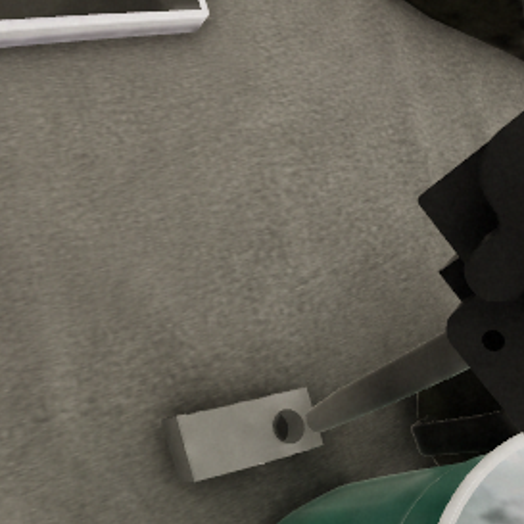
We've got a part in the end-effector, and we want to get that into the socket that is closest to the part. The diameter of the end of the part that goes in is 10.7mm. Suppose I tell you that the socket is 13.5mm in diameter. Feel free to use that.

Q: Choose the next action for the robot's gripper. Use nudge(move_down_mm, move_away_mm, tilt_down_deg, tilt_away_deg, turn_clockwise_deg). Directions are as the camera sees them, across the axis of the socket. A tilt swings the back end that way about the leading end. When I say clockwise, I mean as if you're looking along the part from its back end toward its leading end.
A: nudge(0.5, -3.2, 11, -6, 0)

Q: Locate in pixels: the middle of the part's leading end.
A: (314, 421)

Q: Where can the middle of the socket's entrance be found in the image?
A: (288, 426)

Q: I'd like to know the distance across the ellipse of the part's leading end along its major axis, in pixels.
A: 25 px

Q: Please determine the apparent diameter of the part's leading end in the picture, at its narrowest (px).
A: 20 px

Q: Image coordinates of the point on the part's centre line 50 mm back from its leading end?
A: (398, 377)

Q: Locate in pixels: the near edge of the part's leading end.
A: (303, 422)

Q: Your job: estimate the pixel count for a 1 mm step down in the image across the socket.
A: 2.6

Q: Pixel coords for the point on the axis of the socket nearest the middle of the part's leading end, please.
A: (306, 424)

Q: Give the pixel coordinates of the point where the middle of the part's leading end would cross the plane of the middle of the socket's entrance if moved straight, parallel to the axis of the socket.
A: (296, 424)

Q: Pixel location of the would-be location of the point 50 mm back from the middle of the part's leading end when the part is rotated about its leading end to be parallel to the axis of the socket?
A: (392, 408)

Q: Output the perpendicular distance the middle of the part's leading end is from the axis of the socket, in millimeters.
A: 3 mm
